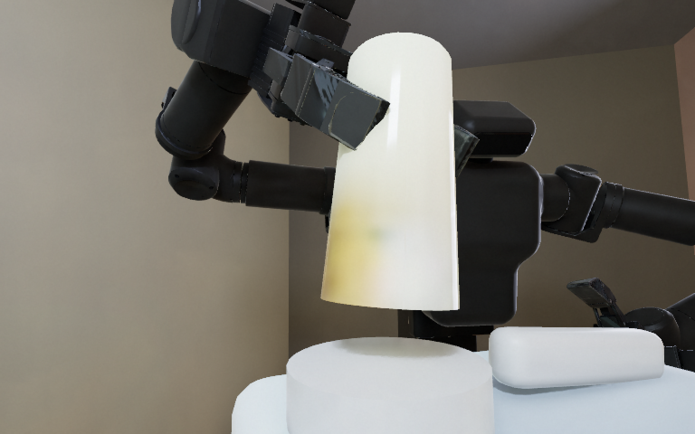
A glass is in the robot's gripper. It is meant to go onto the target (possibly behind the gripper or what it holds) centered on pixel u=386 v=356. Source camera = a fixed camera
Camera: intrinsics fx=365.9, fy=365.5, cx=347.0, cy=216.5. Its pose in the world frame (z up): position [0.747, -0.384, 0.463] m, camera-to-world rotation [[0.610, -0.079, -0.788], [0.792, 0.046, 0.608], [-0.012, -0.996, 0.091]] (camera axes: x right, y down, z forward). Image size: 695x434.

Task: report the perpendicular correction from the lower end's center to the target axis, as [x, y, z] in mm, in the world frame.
[0.2, -2.5, 0.0]
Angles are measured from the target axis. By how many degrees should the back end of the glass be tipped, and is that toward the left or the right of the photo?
4°, toward the left.
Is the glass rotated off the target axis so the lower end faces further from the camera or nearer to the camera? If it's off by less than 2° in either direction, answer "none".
Nearer
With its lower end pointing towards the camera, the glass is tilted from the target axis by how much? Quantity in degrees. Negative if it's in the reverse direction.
4
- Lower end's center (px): (388, 302)
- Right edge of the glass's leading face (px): (458, 307)
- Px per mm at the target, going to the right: 2.1
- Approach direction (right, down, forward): [0.01, 1.00, -0.09]
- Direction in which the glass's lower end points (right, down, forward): [-0.06, 0.99, -0.15]
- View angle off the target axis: 74°
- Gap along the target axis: 25.7 mm
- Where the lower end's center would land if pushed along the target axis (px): (389, 355)
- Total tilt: 5°
